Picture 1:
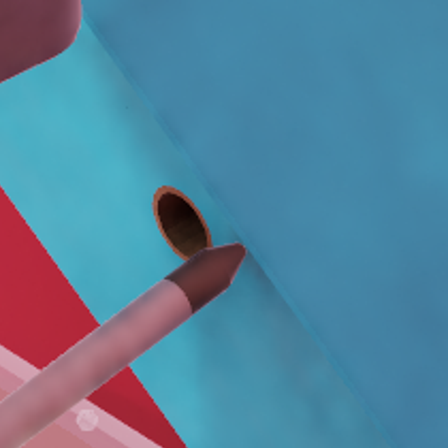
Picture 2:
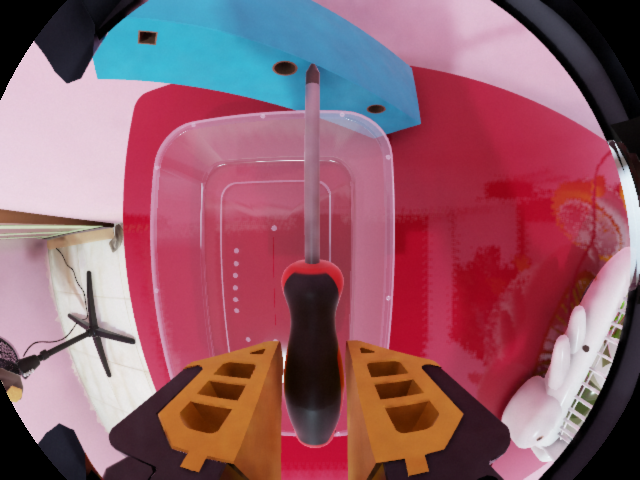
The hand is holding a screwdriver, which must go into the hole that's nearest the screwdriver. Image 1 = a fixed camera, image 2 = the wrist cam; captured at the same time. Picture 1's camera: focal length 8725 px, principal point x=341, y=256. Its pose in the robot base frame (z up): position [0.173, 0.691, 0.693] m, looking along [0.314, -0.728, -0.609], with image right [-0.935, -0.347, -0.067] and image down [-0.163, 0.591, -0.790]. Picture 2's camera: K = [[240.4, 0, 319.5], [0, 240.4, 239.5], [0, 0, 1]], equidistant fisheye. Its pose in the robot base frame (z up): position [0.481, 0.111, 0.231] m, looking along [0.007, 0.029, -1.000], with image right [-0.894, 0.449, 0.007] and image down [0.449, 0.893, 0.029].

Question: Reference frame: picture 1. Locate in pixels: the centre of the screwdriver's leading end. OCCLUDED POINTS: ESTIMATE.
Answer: x=242, y=247

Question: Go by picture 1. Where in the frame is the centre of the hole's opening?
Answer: x=182, y=226

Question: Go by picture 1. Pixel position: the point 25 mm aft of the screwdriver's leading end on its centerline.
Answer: x=60, y=386

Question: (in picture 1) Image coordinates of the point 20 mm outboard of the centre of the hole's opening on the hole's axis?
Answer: x=33, y=316

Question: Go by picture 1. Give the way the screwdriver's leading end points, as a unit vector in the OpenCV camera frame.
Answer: [0.72, -0.55, 0.43]

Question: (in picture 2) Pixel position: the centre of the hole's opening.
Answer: x=284, y=68

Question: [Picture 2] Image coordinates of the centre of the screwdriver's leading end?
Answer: x=312, y=64

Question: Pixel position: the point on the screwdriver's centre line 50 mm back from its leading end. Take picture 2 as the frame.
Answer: x=311, y=205

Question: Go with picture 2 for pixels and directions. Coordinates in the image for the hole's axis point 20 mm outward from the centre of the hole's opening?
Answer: x=281, y=114

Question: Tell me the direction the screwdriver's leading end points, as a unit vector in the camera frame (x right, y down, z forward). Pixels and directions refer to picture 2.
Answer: [0.00, -0.99, -0.15]

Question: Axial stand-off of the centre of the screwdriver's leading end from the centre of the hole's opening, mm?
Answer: 0.6 mm

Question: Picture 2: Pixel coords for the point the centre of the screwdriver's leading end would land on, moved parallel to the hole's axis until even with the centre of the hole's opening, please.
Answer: x=312, y=63

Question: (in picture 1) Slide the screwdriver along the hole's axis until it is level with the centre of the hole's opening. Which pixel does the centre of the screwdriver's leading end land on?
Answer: x=246, y=245

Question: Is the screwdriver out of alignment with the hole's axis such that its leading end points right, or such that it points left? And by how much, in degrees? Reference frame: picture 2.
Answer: left, 1 deg

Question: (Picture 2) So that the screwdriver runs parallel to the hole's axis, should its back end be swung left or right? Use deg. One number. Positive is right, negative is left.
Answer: -1

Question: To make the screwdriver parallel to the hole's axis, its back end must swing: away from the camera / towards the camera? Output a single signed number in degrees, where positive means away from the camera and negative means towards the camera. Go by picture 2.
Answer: -7

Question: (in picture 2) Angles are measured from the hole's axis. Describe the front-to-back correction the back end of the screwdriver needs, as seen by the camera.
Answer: Leaning toward the camera

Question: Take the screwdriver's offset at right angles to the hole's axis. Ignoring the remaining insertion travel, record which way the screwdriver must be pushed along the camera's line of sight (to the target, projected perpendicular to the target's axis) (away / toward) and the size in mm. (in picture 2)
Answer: Away, 3.7 mm

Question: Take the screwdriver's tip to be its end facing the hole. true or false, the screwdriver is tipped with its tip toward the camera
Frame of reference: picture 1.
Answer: true

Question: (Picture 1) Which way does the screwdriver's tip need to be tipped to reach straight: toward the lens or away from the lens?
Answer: Away from the lens, by 5°.
